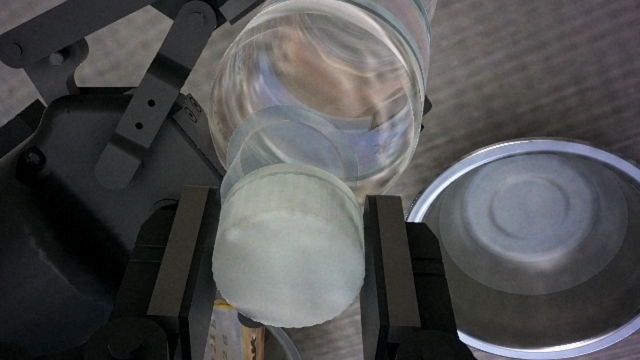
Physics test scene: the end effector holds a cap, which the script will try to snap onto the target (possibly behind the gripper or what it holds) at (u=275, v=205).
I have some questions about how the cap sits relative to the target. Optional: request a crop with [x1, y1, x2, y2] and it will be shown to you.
[220, 120, 460, 360]
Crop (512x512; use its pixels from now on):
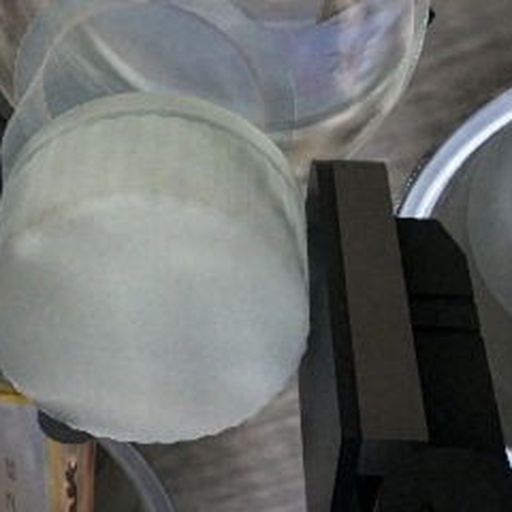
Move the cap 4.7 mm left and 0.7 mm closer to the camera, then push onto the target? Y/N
No. Tilt the cap's back end 8.8° left, pivoting on its leading end. Then make that move, and guide it straight on.
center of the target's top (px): (118, 181)
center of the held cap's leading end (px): (152, 223)
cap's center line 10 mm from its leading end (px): (147, 287)
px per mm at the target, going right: 9.9
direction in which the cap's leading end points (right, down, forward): [0.02, -0.54, 0.84]
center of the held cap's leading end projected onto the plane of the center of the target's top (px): (160, 203)
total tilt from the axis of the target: 9.0°
